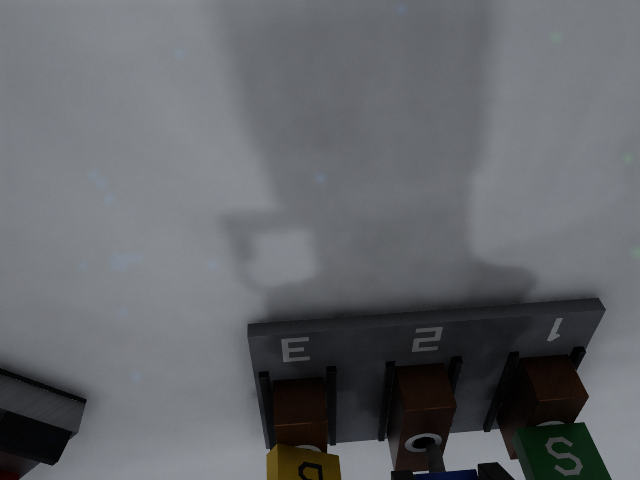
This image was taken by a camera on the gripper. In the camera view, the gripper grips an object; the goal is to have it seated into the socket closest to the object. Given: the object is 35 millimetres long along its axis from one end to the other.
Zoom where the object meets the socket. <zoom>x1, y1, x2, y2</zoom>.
<zoom>380, 380, 480, 480</zoom>
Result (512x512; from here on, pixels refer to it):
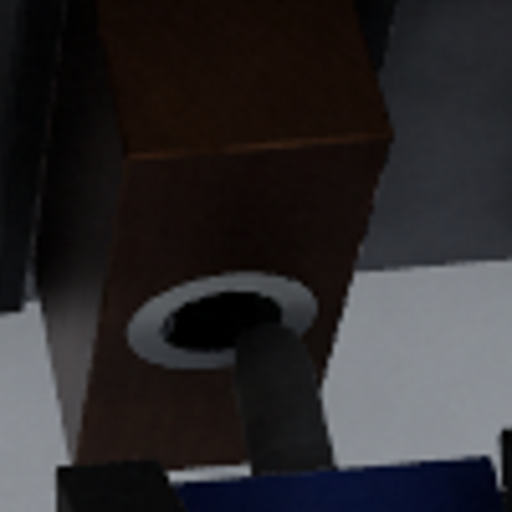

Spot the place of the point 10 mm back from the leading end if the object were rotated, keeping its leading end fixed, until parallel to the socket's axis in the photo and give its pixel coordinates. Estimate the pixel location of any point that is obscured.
(298, 467)

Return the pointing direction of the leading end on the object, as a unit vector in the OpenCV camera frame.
[-0.08, -0.76, 0.64]

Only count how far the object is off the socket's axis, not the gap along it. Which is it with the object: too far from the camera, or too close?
Too far from the camera, 2 mm.

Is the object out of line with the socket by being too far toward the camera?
No

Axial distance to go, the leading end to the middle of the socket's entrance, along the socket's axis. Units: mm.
1 mm

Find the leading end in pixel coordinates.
(264, 333)

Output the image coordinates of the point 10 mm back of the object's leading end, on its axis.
(294, 475)

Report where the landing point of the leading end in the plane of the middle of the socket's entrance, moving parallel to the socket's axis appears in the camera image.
(262, 325)

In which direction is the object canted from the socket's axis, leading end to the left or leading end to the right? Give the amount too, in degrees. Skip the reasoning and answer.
2° right

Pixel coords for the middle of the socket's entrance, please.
(222, 321)
